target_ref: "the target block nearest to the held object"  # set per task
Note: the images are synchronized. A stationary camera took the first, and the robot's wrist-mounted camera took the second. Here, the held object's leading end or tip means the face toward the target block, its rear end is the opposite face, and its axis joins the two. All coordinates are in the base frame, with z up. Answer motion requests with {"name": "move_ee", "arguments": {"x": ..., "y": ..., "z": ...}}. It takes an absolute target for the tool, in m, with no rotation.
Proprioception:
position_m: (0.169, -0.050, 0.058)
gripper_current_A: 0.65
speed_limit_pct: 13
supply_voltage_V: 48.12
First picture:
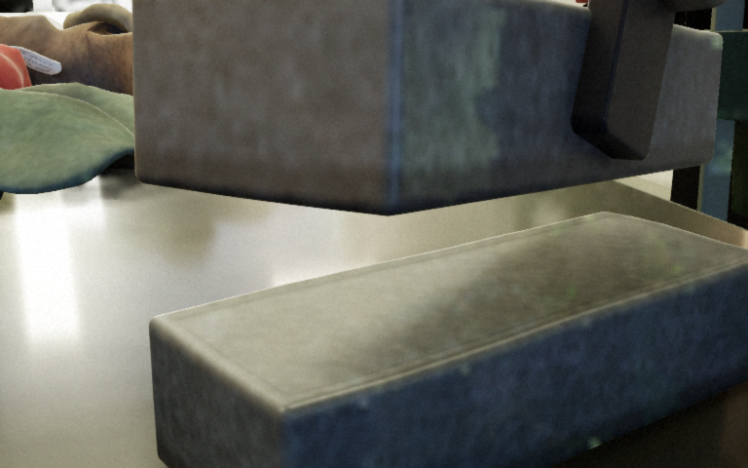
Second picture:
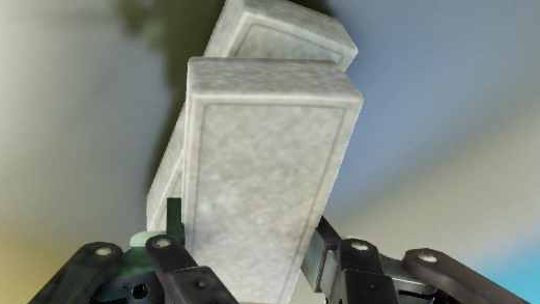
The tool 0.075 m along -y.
{"name": "move_ee", "arguments": {"x": 0.169, "y": -0.125, "z": 0.058}}
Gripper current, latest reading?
0.65 A
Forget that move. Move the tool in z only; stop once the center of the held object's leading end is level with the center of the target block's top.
{"name": "move_ee", "arguments": {"x": 0.169, "y": -0.050, "z": 0.036}}
